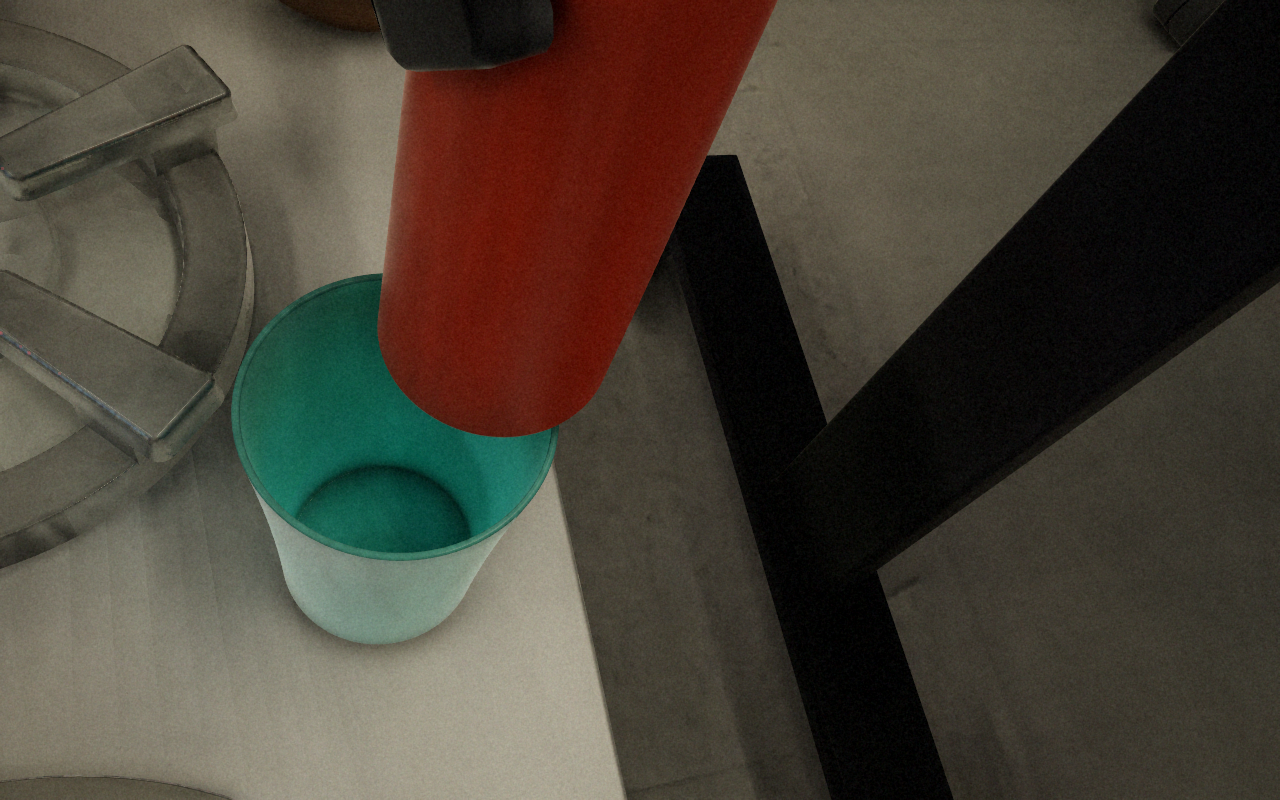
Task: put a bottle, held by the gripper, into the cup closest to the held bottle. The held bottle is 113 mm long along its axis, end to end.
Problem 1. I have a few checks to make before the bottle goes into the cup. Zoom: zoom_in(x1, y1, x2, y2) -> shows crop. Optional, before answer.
zoom_in(10, 0, 790, 780)
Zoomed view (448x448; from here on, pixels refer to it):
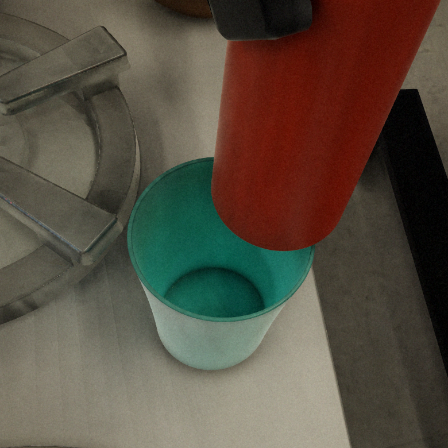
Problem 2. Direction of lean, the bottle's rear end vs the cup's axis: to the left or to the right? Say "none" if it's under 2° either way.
none
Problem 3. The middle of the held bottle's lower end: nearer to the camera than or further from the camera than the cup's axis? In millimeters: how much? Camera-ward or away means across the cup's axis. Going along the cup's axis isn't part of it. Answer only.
12.2 mm further
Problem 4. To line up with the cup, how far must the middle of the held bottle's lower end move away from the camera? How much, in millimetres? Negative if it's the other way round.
-12.2
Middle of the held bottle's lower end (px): (279, 193)
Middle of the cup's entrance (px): (225, 233)
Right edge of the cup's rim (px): (311, 251)
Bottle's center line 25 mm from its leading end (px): (294, 139)
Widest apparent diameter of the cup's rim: 180 px
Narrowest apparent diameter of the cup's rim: 156 px
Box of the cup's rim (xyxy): [131, 159, 311, 315]
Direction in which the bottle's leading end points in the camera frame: [-0.26, 0.45, 0.86]
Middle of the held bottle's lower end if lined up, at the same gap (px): (226, 223)
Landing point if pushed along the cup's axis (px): (276, 203)
